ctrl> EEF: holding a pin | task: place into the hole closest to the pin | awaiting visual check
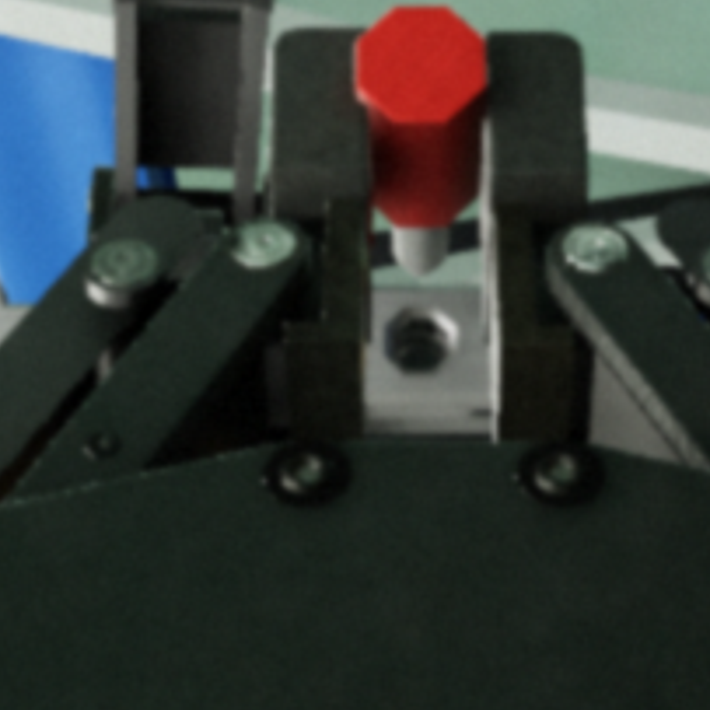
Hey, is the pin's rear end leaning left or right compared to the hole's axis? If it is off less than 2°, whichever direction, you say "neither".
neither
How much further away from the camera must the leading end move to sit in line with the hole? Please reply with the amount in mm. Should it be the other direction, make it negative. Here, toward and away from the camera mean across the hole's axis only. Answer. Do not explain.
-4.9
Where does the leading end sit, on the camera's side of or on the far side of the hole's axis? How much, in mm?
far side, 4.9 mm
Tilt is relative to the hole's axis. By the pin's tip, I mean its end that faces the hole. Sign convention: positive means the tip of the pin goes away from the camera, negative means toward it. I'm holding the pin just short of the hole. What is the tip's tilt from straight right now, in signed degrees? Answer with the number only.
-2
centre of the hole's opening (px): [419, 341]
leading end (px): [420, 264]
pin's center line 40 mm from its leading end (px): [421, 82]
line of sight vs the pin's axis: 21°
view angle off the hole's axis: 16°
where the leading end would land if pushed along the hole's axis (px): [420, 292]
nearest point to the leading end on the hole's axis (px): [420, 315]
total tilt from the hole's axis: 3°
